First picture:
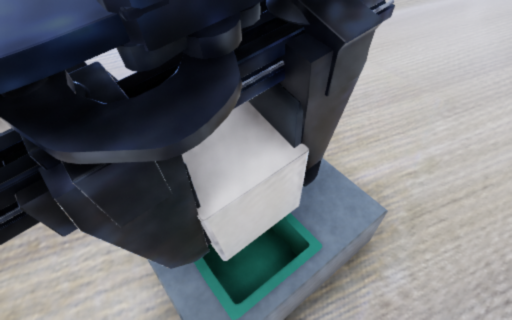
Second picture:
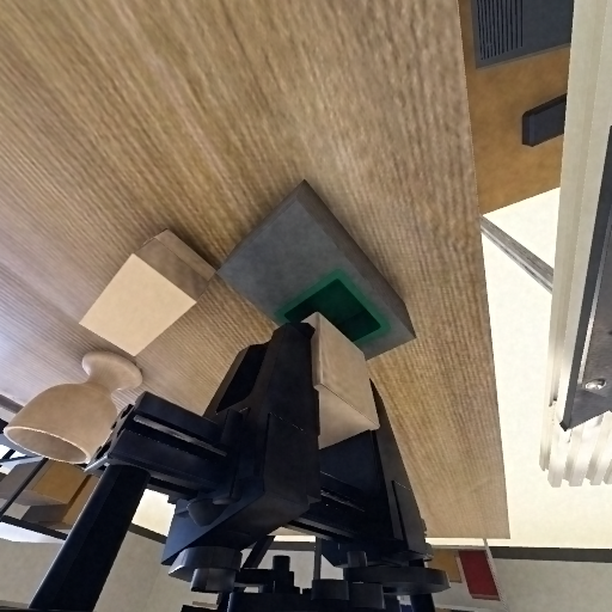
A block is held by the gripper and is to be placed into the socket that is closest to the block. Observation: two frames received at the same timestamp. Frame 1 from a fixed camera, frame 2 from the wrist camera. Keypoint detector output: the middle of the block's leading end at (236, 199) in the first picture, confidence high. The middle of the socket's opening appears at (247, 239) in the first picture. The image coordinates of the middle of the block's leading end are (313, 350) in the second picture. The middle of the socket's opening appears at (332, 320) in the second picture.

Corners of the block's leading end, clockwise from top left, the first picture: (174, 194), (246, 148), (300, 205), (223, 264)
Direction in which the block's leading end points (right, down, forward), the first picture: [0.03, 0.57, 0.82]
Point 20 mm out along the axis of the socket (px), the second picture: (331, 355)
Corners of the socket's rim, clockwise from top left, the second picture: (282, 314), (337, 277), (382, 327), (327, 354)
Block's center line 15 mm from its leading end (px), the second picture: (314, 382)
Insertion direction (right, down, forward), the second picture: [0.10, -0.61, 0.79]
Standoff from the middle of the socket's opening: 14.8 mm
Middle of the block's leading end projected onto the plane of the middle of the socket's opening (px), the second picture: (316, 325)
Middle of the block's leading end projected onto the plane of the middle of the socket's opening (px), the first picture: (239, 221)
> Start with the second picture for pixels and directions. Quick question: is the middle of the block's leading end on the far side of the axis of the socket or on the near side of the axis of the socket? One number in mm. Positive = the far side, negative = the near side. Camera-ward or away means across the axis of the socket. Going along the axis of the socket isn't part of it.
3.7
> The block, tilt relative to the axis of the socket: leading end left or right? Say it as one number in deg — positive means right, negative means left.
-5
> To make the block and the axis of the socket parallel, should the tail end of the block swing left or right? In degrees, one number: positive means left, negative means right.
5
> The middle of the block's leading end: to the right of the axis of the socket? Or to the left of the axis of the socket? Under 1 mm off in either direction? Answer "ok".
Left
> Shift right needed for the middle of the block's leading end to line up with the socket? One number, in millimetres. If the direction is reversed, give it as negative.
6.9
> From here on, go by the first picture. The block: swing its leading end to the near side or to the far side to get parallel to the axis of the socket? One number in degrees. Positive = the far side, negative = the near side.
-5
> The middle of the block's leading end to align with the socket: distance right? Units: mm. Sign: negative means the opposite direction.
2.1
